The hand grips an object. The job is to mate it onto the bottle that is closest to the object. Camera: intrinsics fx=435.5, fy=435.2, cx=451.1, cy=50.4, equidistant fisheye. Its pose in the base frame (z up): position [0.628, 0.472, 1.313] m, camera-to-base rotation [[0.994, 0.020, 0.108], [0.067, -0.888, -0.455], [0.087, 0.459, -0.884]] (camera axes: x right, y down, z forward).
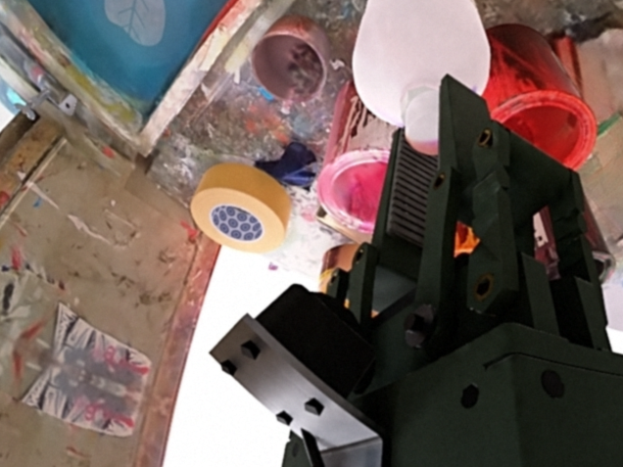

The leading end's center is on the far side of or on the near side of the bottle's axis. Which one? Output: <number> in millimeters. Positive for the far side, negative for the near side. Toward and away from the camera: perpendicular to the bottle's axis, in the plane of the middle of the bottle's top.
-6.1
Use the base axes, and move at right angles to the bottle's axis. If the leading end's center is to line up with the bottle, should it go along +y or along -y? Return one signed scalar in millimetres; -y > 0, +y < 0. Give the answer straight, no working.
6.6
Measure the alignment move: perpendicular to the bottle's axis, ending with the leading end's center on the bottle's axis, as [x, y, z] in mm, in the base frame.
[-4.9, -6.6, 0.0]
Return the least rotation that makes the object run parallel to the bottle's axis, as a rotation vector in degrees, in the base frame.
[1, 2, 0]
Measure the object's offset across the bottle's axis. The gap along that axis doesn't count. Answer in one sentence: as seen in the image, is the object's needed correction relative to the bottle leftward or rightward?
Its needed correction is leftward.
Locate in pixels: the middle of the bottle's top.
(423, 118)
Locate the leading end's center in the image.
(435, 113)
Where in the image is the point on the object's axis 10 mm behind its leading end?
(435, 126)
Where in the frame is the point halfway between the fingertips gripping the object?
(439, 121)
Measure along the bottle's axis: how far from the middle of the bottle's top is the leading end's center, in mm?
5.6 mm
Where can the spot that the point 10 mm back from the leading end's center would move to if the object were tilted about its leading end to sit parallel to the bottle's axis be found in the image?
(436, 126)
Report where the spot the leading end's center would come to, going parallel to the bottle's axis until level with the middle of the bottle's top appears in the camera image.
(434, 107)
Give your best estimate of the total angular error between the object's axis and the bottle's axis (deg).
2
